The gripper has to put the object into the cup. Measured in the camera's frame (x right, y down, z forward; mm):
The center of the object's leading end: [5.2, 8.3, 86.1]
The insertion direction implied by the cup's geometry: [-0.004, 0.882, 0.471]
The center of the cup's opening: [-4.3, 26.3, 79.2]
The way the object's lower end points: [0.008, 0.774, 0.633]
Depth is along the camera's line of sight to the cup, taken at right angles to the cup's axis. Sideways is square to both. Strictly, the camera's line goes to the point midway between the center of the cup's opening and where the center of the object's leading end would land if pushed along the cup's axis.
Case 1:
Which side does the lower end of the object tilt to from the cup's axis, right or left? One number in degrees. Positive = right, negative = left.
1
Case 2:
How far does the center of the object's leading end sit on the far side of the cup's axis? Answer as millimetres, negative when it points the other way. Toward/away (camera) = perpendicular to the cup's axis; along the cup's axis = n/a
14.7
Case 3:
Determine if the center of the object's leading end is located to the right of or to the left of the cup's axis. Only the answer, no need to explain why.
Right
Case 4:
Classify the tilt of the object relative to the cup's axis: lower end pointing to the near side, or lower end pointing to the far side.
Far side
